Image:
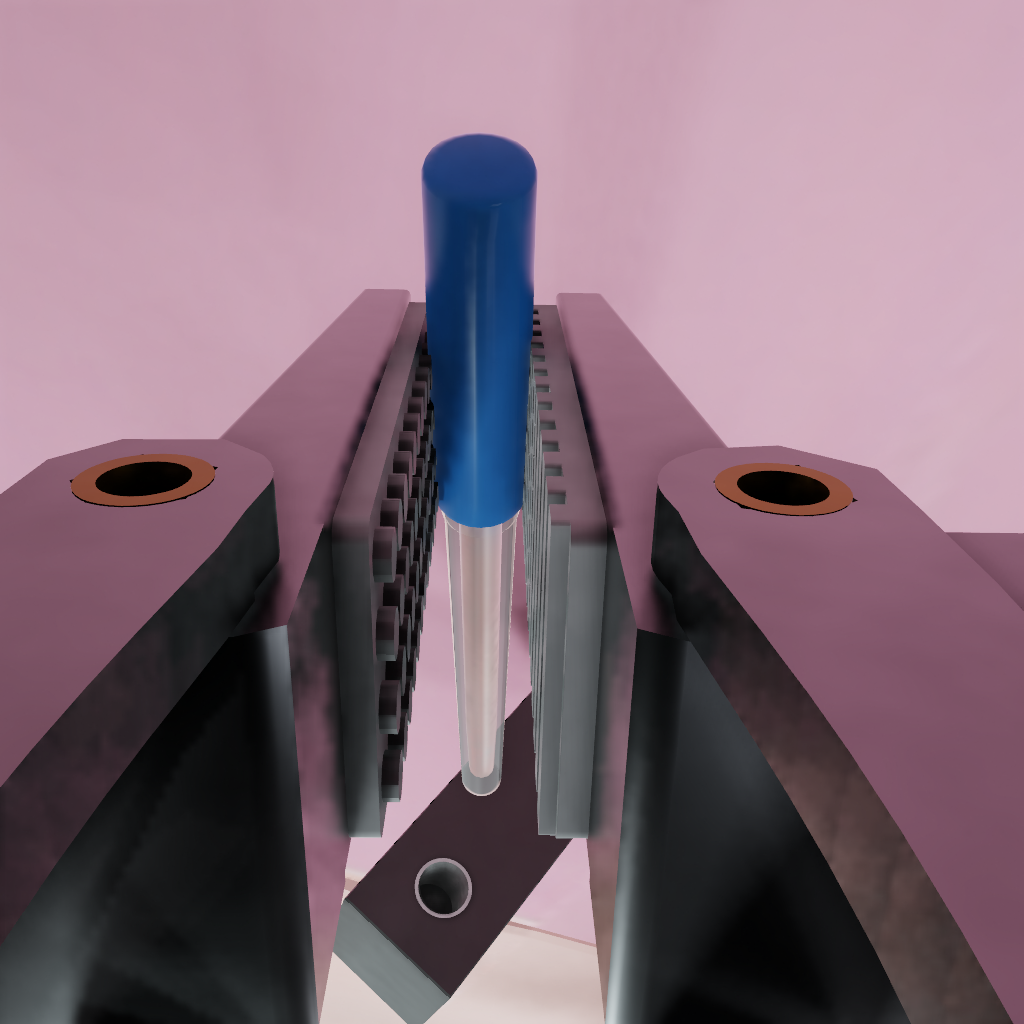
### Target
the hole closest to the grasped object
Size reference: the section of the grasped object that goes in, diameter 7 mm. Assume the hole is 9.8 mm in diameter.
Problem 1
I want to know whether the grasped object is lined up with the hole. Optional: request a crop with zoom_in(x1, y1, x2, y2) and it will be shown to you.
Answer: zoom_in(330, 680, 630, 980)
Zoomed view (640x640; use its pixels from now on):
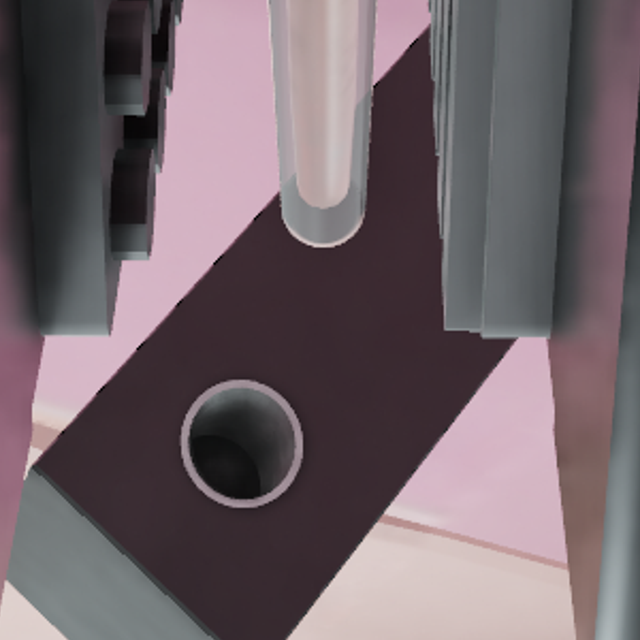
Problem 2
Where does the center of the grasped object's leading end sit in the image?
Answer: (323, 210)
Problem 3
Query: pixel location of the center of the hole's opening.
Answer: (242, 442)
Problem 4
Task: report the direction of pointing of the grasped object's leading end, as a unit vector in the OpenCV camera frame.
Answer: [-0.02, 0.58, 0.81]
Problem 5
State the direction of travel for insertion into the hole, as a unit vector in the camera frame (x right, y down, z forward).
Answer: [-0.25, 0.56, 0.79]
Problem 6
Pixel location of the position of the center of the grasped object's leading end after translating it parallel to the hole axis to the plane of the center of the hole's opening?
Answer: (245, 335)
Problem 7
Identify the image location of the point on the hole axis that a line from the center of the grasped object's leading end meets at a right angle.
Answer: (322, 330)
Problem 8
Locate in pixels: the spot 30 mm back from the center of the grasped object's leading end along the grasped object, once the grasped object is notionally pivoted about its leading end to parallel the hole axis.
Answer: (419, 57)
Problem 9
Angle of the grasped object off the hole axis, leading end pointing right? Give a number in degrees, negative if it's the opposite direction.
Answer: 13
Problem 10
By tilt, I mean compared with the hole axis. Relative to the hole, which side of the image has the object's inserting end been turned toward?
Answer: Right
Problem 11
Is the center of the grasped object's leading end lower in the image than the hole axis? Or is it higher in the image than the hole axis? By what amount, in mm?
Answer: Higher, 10 mm
